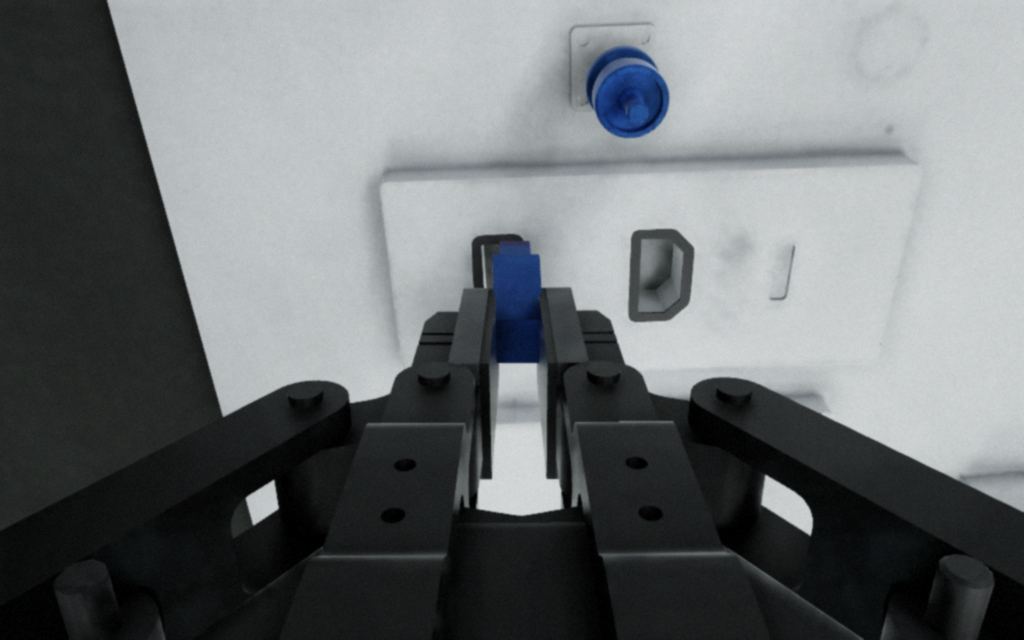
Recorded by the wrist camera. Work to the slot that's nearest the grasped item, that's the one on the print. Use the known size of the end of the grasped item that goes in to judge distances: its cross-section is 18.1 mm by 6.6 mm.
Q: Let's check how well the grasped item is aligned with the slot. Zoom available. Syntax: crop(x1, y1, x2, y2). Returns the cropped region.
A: crop(390, 180, 610, 400)
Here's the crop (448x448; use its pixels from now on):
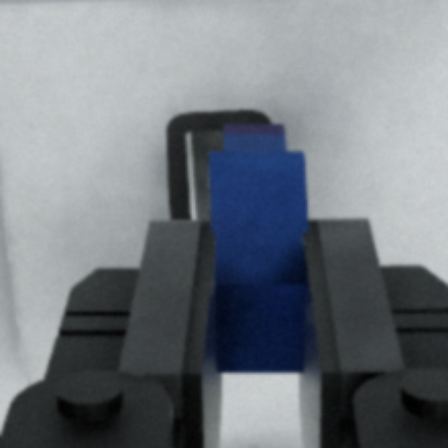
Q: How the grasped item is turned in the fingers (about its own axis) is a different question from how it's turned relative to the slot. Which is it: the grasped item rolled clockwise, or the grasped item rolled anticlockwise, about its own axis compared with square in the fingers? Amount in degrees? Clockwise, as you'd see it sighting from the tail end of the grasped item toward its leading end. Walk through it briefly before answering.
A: Across its leading end, its midline runs from (223,199) to (283,198)
Square in the fingers, that would run from (223,199) to (283,198)
So it's rolled about 0°
So: 0°
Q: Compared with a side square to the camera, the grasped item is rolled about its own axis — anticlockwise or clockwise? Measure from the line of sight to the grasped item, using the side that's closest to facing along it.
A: clockwise
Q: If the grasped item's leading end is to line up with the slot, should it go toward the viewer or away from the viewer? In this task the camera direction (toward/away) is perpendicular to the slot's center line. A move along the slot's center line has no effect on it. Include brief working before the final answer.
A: Leading end at (253,199), slot at (223,209)
Gap along the axis ≈ 5.5 mm
Pushed straight in, it lands at (253,176)
Its miss has a component of 32.6 px toward the viewer
Scale that way ≈ 7.96 px/mm
Offset = 32.6 / 7.96 = 4.1 mm
So: away
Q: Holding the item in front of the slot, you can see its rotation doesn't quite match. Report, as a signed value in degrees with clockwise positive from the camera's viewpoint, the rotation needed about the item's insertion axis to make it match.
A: -2 degrees
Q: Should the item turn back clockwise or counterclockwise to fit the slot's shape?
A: counterclockwise
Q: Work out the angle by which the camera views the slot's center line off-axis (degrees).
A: 27°
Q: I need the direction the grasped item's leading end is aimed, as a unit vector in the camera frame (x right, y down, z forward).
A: [-0.02, -0.50, 0.87]
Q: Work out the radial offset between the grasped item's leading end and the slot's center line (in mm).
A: 5.3 mm
